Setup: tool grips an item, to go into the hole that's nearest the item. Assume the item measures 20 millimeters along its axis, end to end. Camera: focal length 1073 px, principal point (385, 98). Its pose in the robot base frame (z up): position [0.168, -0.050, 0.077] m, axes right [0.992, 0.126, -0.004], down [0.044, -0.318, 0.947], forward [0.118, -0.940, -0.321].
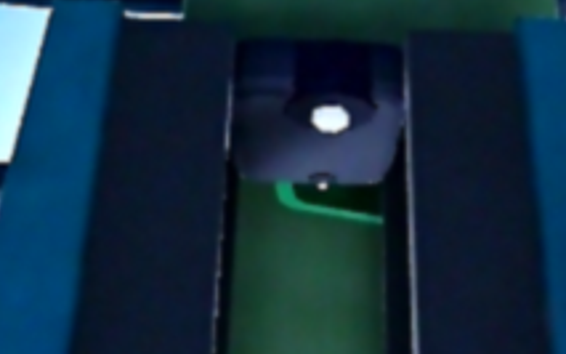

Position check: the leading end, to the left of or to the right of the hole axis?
left
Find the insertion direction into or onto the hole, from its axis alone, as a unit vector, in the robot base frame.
[0.00, -1.00, 0.00]
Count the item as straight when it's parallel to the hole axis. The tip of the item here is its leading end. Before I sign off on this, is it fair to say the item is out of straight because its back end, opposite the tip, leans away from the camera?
Yes
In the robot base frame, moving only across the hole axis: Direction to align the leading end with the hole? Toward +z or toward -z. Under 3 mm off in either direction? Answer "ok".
ok
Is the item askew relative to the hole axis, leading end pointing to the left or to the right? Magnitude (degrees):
right, 3°
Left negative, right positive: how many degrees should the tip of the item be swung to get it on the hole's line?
-3°
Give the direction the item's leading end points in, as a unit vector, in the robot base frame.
[0.03, -0.99, 0.11]
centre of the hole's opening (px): (377, 181)
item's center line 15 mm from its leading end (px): (318, 89)
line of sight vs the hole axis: 16°
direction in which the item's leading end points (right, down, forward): [-0.10, 0.42, 0.90]
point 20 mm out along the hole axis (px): (412, 110)
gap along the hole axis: 2.6 mm
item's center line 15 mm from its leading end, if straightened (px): (323, 111)
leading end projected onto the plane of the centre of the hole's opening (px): (308, 173)
